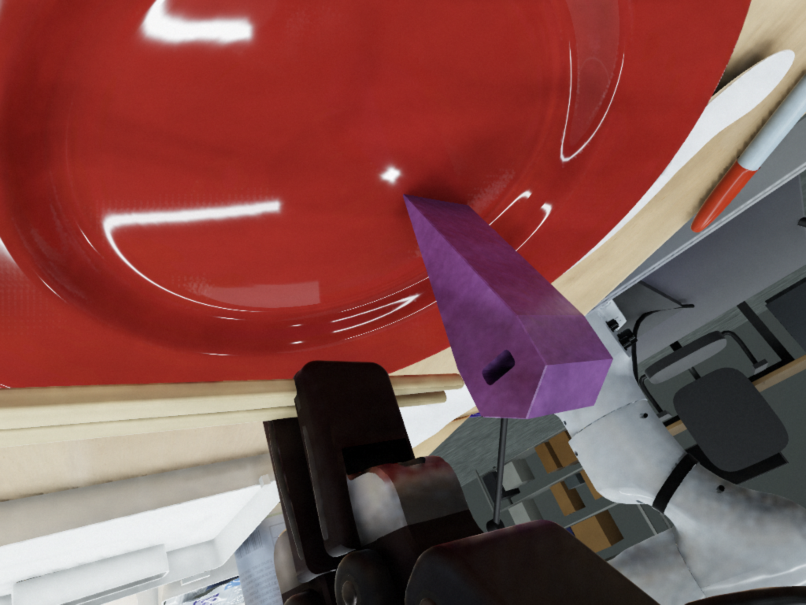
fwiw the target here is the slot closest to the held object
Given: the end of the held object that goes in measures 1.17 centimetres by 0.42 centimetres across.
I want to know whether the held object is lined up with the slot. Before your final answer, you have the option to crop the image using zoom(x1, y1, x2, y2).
zoom(340, 280, 540, 480)
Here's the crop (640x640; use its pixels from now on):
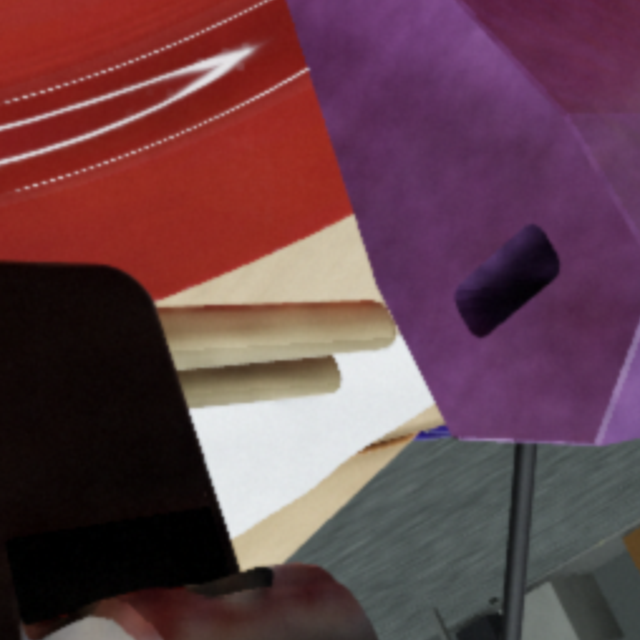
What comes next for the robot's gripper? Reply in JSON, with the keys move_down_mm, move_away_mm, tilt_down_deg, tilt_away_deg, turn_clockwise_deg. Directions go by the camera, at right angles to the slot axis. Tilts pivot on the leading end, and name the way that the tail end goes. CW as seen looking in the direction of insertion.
{"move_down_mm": -4.4, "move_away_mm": -2.3, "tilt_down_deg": 2, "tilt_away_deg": 2, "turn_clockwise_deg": 0}
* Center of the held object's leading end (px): (353, 348)
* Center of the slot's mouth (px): (505, 281)
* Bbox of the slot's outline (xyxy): [455, 224, 559, 337]
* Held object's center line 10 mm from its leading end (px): (270, 353)
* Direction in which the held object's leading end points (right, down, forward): [0.75, 0.06, 0.65]
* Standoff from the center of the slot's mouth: 18.7 mm
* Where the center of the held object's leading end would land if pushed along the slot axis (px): (493, 330)
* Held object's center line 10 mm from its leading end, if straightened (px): (268, 358)
